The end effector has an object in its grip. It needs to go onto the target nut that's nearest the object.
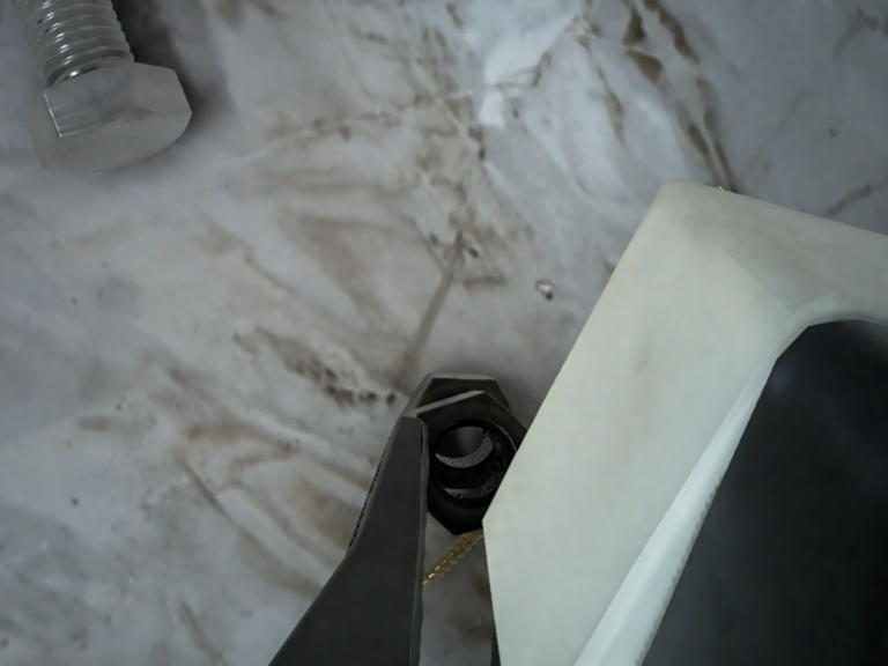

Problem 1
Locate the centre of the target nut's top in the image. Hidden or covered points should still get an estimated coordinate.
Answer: (462, 434)
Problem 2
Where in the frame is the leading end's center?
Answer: (459, 457)
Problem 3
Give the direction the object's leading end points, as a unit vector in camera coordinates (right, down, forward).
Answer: [-0.15, 0.04, 0.99]
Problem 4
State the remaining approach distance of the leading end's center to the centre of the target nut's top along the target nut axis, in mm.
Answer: Hard to tell when looking along the axis: roughly 0 to 19 mm. A side view would settle it.
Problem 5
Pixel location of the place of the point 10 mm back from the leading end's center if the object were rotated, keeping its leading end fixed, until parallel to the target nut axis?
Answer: (468, 468)
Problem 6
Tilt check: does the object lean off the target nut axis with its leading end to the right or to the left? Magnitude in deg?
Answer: Left, 1.5°
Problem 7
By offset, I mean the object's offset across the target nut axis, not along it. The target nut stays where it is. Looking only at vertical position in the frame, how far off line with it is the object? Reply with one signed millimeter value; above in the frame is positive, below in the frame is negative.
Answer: -2 mm
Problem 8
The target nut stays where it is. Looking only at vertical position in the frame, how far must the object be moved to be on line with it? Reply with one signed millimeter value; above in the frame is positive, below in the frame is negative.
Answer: +2 mm
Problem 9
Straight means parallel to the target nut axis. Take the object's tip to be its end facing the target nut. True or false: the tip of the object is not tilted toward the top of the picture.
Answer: True
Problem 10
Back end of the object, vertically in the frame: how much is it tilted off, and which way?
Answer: 4.5°, up
